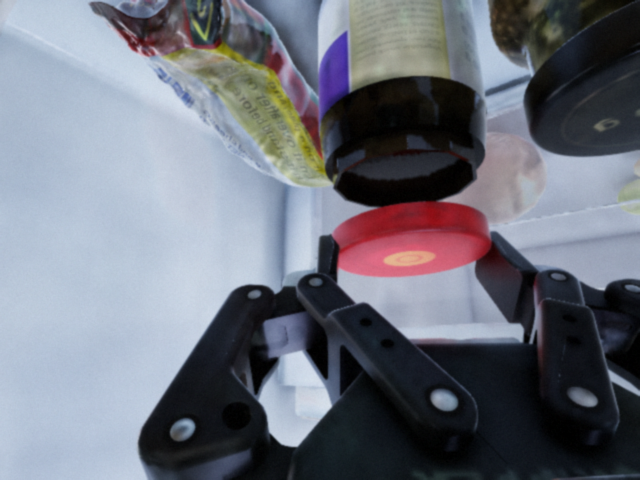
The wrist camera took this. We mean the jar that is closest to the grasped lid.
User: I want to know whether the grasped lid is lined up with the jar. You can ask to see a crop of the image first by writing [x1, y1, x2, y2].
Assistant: [280, 80, 570, 370]
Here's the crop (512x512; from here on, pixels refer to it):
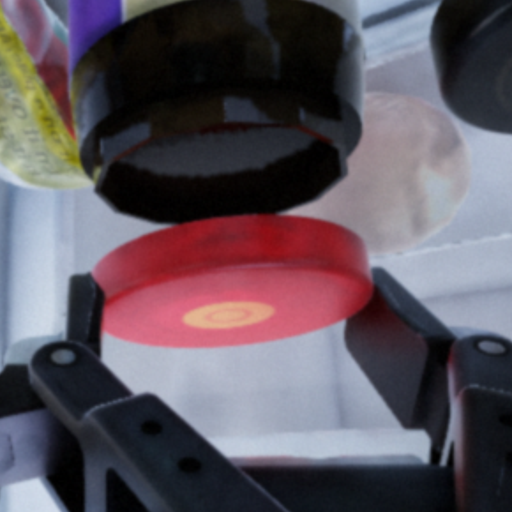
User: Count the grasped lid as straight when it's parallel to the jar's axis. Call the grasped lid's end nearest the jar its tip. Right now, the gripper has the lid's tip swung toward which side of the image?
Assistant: Left
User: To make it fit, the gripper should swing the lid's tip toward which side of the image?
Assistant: Right
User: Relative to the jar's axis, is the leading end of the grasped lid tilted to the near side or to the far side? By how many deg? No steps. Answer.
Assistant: far side, 4°
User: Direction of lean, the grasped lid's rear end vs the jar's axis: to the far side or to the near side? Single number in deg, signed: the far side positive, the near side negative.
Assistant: -4
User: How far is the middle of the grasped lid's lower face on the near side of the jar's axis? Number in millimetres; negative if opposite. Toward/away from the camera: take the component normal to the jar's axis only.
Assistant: -11
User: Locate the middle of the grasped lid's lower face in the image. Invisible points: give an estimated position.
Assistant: (223, 271)
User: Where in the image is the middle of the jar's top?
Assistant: (217, 183)
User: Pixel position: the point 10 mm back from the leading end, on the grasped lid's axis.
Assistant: (227, 311)
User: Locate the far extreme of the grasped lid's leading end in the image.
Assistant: (226, 310)
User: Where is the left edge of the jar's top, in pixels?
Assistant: (95, 195)
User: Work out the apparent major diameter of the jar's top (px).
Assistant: 254 px
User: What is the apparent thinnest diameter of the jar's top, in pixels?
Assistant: 102 px
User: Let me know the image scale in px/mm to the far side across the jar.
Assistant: 1.7
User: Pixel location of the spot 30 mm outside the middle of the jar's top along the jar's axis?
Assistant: (226, 309)
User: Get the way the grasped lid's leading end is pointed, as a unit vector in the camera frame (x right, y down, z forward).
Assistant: [-0.03, -0.94, 0.34]
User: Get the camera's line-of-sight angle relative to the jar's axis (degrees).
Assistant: 66°
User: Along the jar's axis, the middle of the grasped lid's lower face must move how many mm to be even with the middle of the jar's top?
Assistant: 18 mm
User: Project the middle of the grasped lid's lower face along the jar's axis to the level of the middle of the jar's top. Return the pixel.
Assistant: (218, 201)
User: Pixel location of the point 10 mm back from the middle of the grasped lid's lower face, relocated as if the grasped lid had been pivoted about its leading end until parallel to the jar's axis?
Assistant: (225, 312)
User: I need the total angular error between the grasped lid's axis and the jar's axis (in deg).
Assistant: 4°
